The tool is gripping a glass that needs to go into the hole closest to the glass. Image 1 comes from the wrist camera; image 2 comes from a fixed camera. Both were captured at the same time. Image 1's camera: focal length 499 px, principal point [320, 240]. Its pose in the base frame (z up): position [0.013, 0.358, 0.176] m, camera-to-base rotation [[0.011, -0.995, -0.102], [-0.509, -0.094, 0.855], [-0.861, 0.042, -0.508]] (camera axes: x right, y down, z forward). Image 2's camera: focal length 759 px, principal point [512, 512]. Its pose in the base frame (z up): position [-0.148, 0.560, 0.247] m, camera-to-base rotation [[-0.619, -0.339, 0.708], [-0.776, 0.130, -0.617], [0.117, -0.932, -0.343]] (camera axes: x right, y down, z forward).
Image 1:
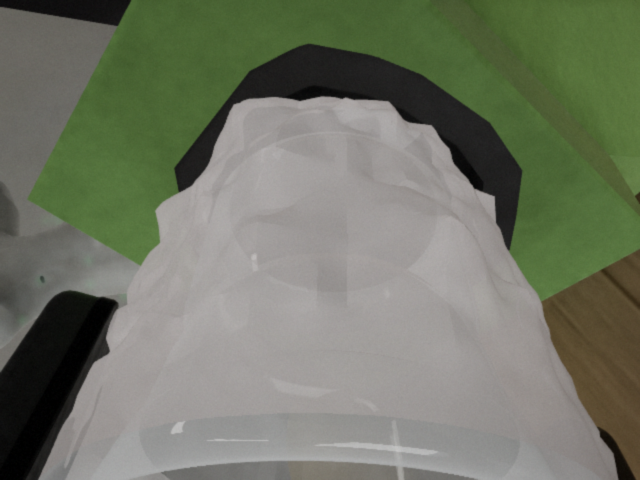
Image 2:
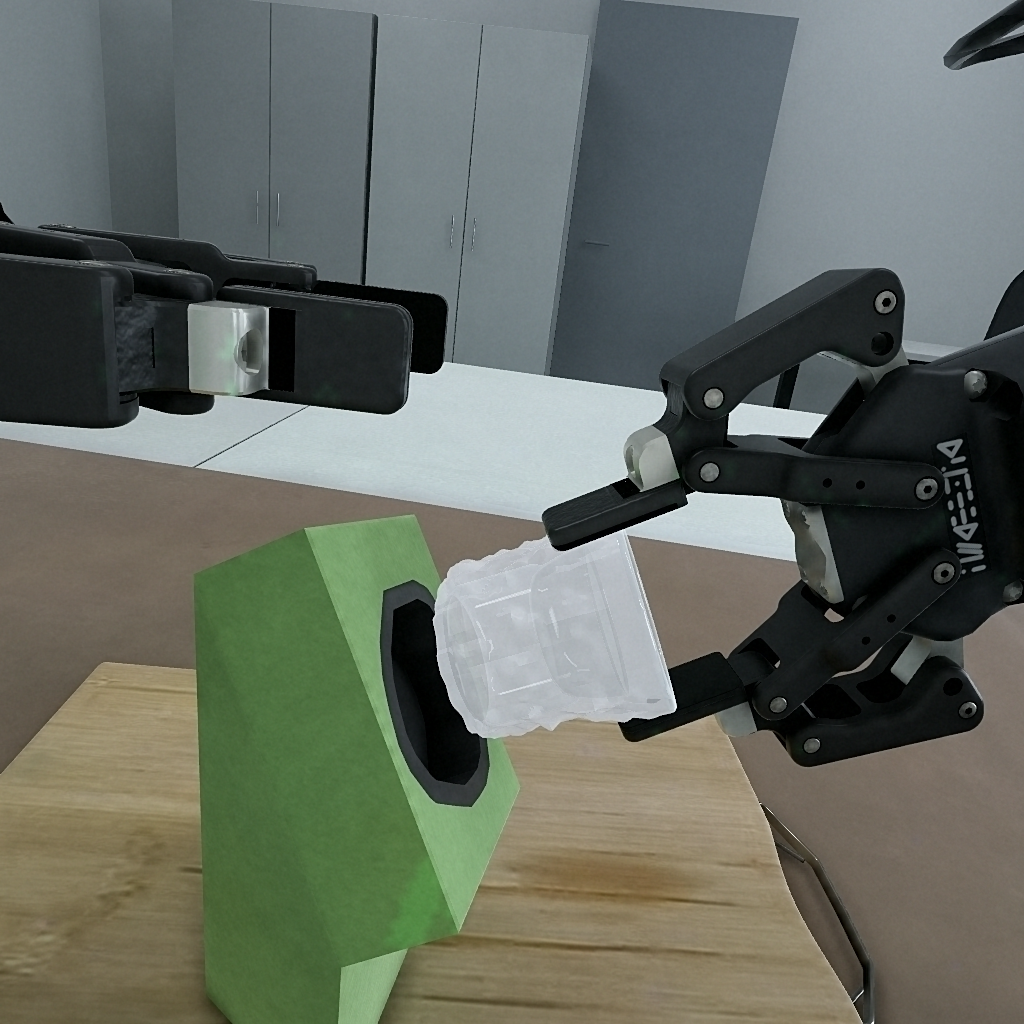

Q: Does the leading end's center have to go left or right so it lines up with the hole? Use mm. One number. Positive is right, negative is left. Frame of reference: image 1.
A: 3.0

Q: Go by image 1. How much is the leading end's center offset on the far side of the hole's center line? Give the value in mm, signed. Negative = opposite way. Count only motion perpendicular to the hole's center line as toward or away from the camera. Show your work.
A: Image 1: leading end at [318, 222], hole at [333, 227]
Image 2: leading end at [462, 652], hole at [436, 690]
Let g be the gap along the axis, d the offset away from image 1's camera, and s the offset to the right in image 1
s ≈ -3.0 mm
In image 1 it looks -0.5 mm out along the axis: 0.64 g + 0.77 d + 0.02 s = -0.5
In image 2 it looks 10.5 mm out along the axis: 0.94 g - 0.26 d + 0.23 s = 10.5
Solving: g = 9.6 mm, d = -8.5 mm
Final answer: -8.5

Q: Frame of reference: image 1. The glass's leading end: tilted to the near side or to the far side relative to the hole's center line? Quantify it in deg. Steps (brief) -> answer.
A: Leading end at [318, 222]
30 mm back along its center line: [310, 360]
If it were straight, that would be at [293, 355]
The difference has a component of 3.2 px to the far side
At about 4.21 px/mm, that's 3.2 / 4.21 = 0.8 mm
Its rear end leans asin(0.8 / 30) = 2° that way, so its leading end points to the near side
Final answer: near side, 2 degrees
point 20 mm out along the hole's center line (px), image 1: [322, 297]
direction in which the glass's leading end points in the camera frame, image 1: [0.03, -0.68, 0.73]
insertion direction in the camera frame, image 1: [0.11, -0.65, 0.75]
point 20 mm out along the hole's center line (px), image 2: [499, 668]
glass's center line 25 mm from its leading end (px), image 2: [542, 630]
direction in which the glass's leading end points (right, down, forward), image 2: [-0.95, 0.29, 0.16]
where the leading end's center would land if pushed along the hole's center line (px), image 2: [433, 663]
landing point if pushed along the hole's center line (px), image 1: [324, 193]

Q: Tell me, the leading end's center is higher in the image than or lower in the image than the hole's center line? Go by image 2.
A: higher
